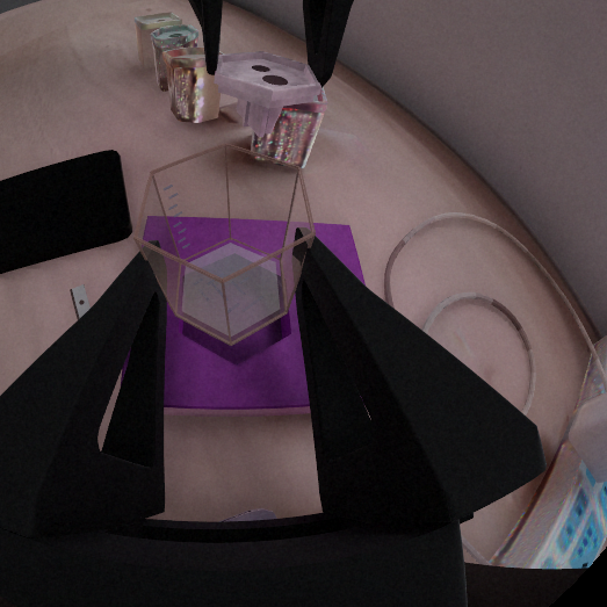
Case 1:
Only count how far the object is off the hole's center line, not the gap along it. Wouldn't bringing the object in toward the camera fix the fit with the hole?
Yes
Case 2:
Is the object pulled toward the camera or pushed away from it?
pushed
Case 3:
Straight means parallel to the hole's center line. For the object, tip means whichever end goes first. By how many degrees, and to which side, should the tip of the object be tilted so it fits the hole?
6° to the left
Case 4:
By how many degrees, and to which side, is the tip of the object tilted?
6° to the right
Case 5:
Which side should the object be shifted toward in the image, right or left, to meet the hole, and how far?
Right, 2 mm
